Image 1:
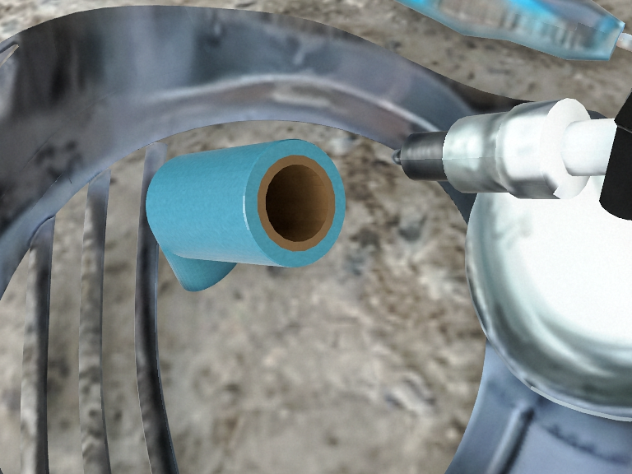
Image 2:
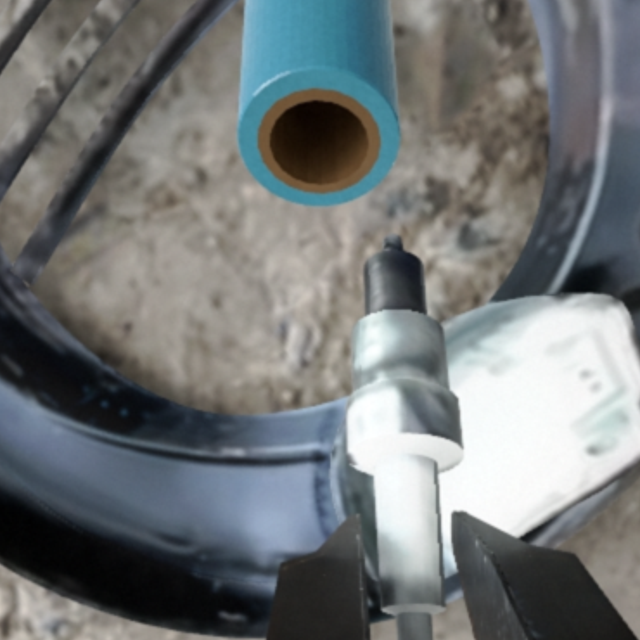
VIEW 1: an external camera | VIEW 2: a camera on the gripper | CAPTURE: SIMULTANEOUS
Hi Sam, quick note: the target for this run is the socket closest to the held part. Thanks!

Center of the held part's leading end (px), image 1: [395, 157]
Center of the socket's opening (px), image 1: [297, 203]
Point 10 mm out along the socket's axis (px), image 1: [319, 202]
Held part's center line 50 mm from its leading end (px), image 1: [570, 148]
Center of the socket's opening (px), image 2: [319, 145]
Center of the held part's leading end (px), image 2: [392, 240]
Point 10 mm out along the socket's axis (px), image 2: [319, 177]
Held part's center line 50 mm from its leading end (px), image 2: [405, 459]
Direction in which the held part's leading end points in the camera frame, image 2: [-0.02, -0.93, 0.36]
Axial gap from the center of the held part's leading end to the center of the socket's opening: 30 mm
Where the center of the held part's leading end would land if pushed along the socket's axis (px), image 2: [385, 138]
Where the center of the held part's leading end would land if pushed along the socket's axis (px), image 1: [324, 164]
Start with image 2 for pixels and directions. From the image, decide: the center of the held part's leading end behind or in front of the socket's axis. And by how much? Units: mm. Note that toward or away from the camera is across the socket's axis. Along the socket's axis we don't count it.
In front, 1 mm
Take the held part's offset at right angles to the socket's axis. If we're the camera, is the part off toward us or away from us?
toward us
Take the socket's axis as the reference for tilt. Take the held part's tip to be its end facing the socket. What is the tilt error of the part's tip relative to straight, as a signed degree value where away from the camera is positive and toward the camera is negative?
-3°
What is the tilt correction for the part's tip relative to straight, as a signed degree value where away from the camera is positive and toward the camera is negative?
+3°
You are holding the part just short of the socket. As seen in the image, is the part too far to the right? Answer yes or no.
Yes
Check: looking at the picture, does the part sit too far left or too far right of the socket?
Too far right
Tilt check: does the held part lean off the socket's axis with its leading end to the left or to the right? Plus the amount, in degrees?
0 deg
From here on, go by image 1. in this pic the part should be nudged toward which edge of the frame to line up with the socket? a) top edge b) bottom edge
b
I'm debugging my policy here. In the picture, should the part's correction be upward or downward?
Downward
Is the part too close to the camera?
No.
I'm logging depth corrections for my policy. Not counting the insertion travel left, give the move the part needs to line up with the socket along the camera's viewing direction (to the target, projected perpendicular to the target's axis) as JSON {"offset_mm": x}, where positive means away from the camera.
{"offset_mm": -11}
